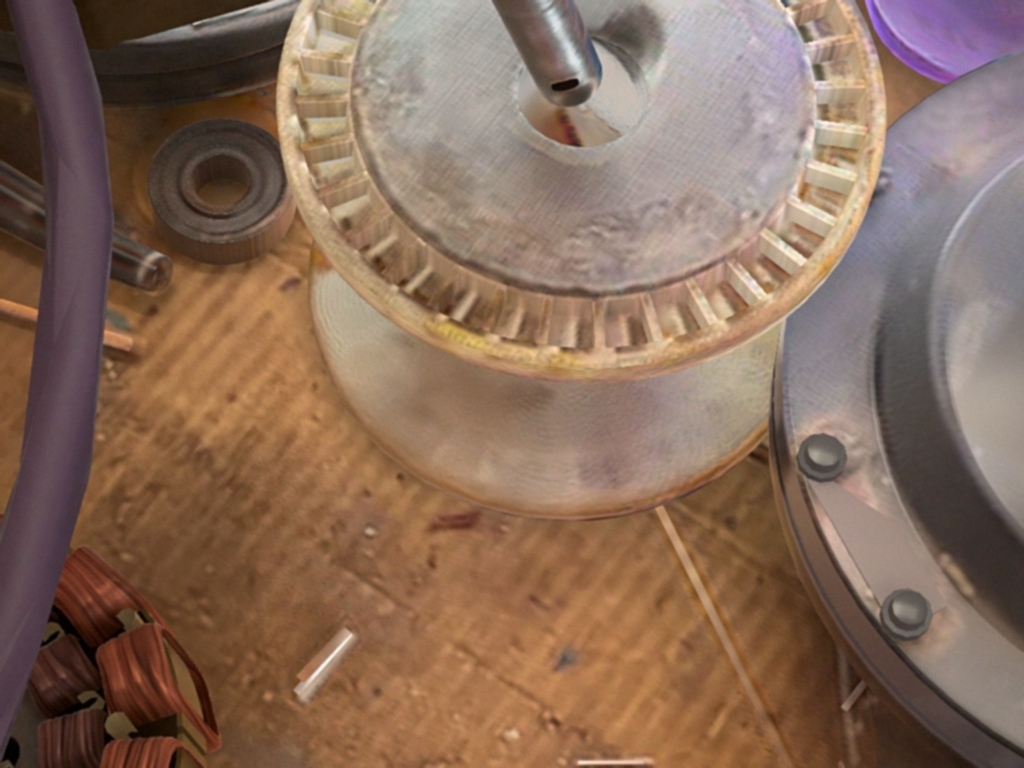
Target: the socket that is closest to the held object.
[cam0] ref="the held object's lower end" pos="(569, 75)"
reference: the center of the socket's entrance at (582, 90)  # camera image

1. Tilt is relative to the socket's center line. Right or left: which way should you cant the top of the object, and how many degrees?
Right, 10 degrees

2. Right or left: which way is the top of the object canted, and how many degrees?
Left, 10 degrees

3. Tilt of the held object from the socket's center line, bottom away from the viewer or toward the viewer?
Away

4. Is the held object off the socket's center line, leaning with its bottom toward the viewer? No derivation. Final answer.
No
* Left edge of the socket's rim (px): (516, 85)
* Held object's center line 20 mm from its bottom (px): (554, 42)
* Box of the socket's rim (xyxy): [517, 36, 647, 146]
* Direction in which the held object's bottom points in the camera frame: [0.17, 0.17, 0.97]
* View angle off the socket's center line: 33°
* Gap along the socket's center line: 5.5 mm
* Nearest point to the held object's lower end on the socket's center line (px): (583, 76)
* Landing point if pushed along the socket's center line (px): (567, 89)
